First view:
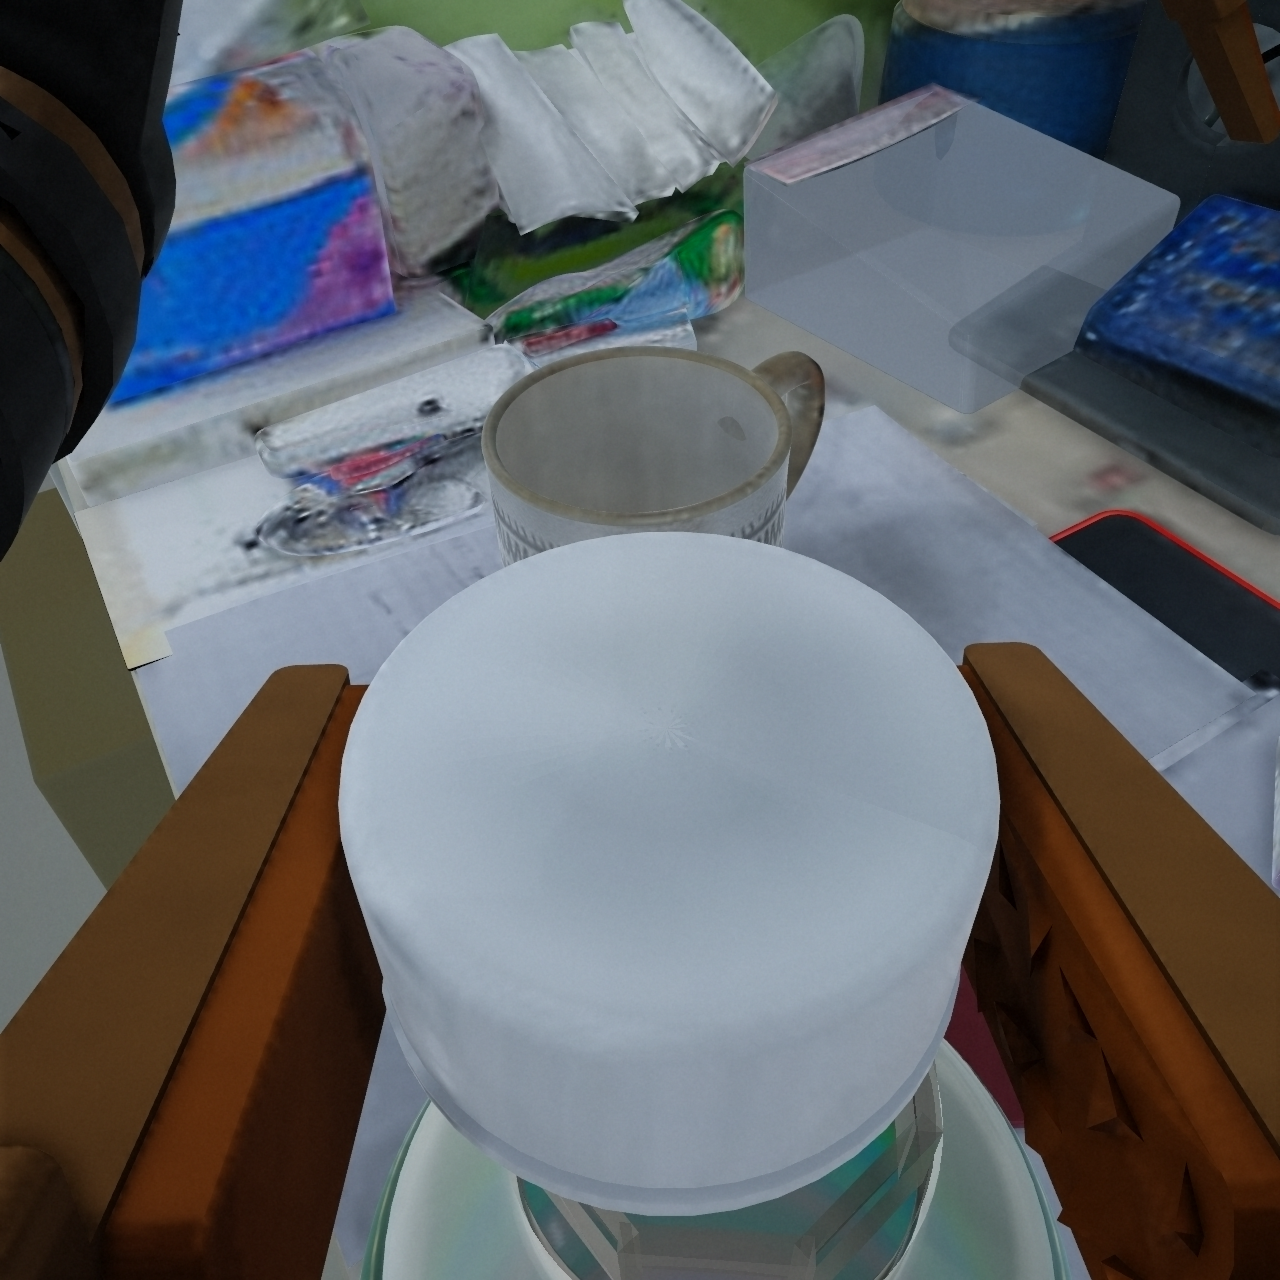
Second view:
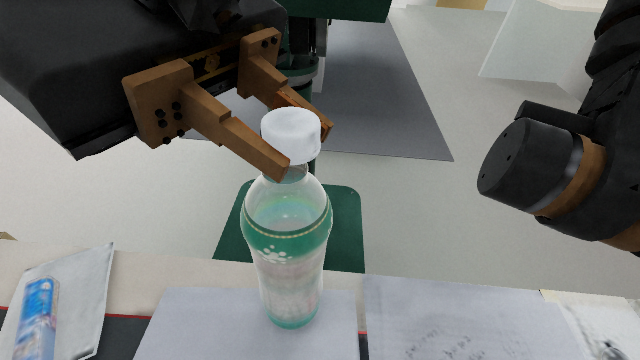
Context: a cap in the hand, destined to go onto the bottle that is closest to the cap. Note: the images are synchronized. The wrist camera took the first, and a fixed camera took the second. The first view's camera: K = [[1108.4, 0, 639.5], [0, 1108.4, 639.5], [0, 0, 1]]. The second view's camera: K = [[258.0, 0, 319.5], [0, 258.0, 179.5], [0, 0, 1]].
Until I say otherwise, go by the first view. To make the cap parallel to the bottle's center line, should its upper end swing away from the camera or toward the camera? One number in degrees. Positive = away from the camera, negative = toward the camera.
0
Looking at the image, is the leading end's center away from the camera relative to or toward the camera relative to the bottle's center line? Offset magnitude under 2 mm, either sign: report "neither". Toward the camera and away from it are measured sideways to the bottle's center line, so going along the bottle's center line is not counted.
away
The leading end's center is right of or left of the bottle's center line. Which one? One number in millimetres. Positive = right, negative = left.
-3
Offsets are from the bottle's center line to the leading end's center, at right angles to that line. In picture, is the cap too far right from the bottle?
No
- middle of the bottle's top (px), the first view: (720, 1030)
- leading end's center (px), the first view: (667, 919)
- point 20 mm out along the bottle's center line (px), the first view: (730, 819)
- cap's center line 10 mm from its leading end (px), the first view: (666, 809)
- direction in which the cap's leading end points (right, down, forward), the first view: [0.02, 0.70, 0.71]
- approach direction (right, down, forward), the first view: [0.03, 0.71, 0.71]
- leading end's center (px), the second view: (291, 146)
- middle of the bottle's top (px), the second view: (284, 156)
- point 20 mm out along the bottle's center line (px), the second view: (282, 124)
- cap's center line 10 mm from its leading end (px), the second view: (291, 131)
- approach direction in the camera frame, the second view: [-0.05, 0.71, 0.70]
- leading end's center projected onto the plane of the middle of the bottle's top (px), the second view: (292, 156)
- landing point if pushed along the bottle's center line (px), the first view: (668, 976)
